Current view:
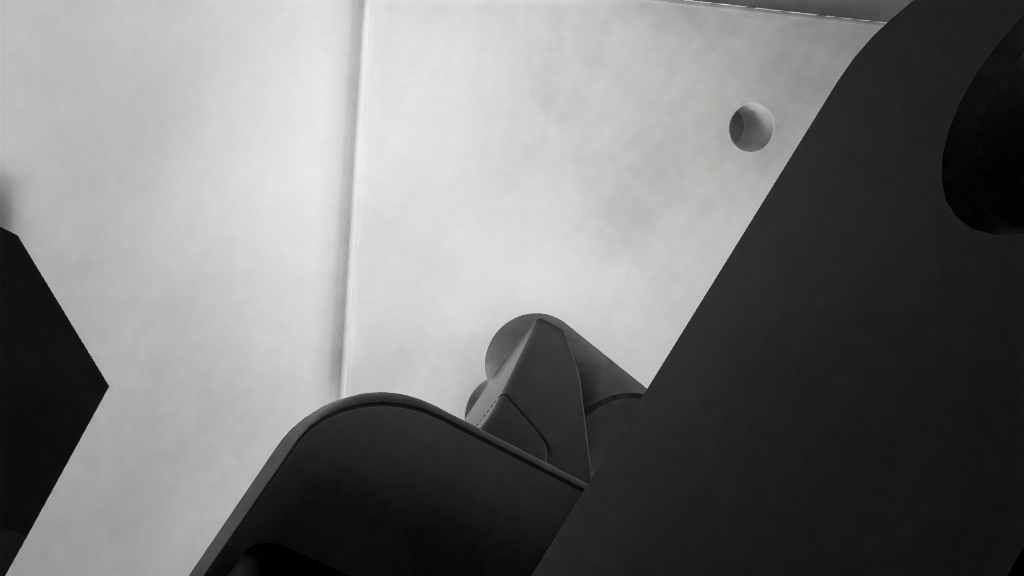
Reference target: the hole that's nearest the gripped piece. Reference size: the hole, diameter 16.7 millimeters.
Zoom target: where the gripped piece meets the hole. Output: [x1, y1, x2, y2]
[310, 100, 700, 490]
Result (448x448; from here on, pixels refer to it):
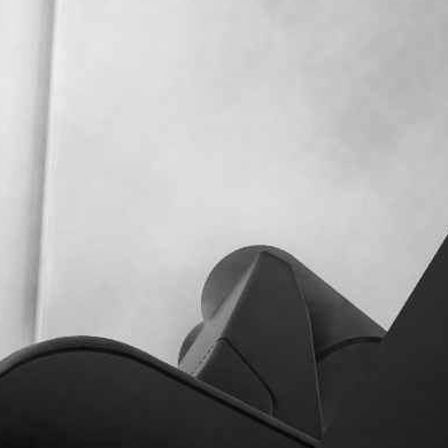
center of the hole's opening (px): [228, 361]
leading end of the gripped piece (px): [256, 300]
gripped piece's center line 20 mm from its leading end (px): [292, 338]
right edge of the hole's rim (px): [277, 359]
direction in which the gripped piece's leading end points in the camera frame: [-0.21, -0.17, 0.96]
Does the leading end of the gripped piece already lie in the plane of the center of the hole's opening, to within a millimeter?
no
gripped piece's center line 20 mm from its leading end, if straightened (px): [293, 335]
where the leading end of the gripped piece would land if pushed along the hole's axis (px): [211, 257]
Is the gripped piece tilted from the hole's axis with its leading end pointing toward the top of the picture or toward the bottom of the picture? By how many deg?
1 degree up
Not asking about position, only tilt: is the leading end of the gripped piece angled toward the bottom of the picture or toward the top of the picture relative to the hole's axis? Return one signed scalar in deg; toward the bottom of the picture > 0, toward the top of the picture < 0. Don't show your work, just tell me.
-1
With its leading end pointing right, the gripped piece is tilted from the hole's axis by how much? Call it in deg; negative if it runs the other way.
0
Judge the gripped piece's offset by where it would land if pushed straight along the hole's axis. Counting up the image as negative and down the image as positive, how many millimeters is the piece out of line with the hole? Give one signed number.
-18 mm
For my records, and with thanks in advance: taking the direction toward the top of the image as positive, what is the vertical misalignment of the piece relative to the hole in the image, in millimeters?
+18 mm
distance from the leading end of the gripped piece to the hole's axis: 18 mm
